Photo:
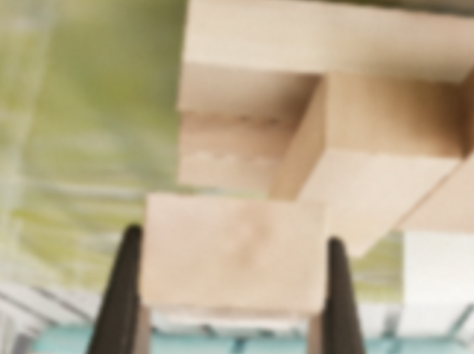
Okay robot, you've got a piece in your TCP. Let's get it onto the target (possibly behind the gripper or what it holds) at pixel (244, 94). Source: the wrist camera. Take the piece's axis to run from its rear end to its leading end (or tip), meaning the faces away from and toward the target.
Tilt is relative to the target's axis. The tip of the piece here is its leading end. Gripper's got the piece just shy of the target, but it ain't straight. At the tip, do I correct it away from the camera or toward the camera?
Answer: Away

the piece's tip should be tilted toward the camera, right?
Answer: no
